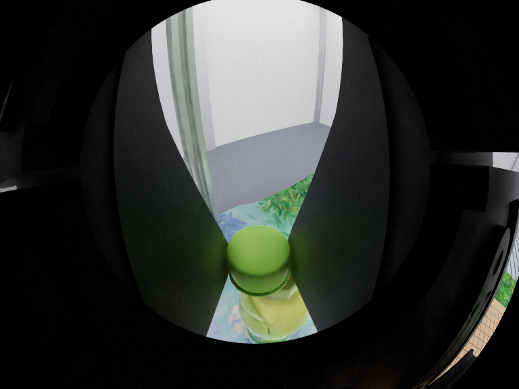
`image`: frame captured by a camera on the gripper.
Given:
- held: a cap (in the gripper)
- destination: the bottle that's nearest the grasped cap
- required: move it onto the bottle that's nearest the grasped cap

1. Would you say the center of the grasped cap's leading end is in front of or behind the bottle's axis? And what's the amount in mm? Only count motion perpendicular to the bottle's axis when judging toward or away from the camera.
6.3 mm in front
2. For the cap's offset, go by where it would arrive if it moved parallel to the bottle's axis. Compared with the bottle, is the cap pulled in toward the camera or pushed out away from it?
Pulled in
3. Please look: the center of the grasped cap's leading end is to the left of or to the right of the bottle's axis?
Left
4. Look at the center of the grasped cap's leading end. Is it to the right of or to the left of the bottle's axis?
Left
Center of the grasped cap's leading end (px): (259, 268)
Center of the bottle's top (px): (280, 274)
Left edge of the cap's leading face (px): (229, 265)
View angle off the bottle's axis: 27 degrees
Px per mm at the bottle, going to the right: 1.6
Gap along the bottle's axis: 16.3 mm
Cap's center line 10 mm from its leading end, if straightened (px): (259, 259)
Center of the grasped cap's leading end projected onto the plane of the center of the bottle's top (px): (259, 281)
